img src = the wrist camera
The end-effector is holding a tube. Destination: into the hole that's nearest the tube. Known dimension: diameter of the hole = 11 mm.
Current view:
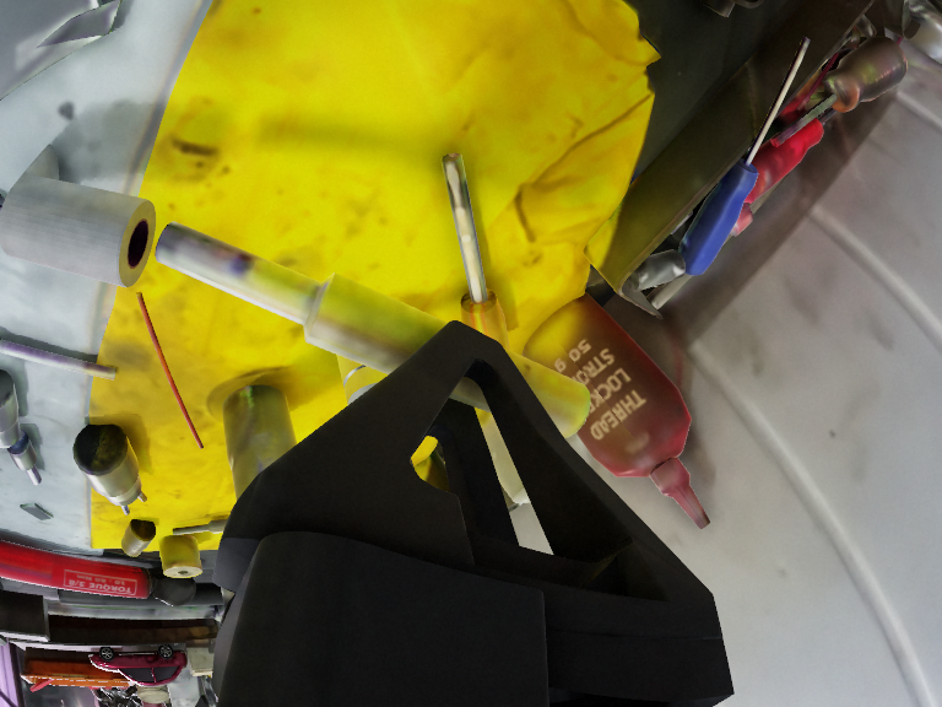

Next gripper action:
Swing the tube's tail end 8° toward the top of the picture, pivoting on its leading end. Move the tube 2.2 mm toward the bottom of the picture and 2.1 mm away from the viewer. Then push it straight in.
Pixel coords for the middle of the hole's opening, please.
(138, 243)
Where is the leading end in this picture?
(164, 240)
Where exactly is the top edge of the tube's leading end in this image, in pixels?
(172, 219)
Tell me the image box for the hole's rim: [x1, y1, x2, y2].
[128, 220, 147, 266]
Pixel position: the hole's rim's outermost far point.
(146, 245)
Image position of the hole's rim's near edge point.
(129, 242)
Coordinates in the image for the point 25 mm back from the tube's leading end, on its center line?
(256, 280)
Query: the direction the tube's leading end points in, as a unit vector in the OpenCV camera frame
[-0.84, -0.36, -0.40]
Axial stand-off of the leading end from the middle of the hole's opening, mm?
7.4 mm
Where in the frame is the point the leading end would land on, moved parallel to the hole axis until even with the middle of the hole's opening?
(137, 233)
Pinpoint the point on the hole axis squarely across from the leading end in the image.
(164, 250)
